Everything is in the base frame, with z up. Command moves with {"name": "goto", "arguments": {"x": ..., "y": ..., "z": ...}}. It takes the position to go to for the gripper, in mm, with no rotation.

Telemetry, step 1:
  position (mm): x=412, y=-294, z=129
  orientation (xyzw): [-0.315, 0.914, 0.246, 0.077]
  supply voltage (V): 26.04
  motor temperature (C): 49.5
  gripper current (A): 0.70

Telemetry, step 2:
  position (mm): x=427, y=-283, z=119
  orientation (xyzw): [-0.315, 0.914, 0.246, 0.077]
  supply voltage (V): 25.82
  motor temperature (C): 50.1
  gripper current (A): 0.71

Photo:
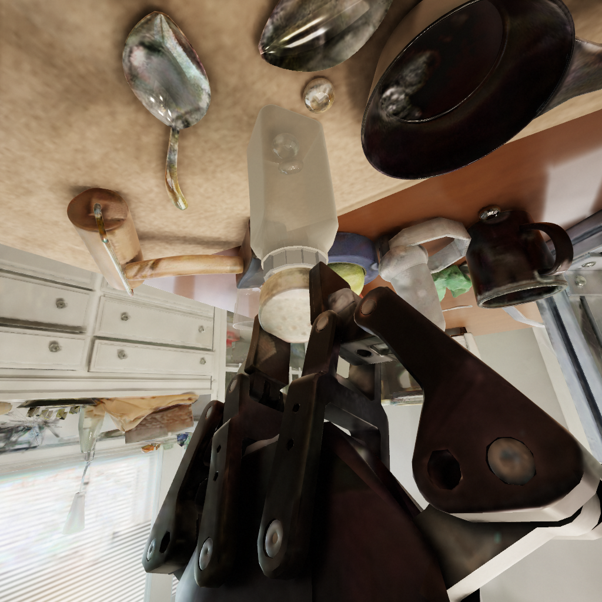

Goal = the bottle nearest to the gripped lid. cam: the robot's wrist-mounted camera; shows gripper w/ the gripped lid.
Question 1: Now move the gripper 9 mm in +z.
{"name": "goto", "arguments": {"x": 427, "y": -283, "z": 128}}

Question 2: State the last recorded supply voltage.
25.82 V

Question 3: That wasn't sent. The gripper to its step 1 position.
{"name": "goto", "arguments": {"x": 412, "y": -294, "z": 129}}
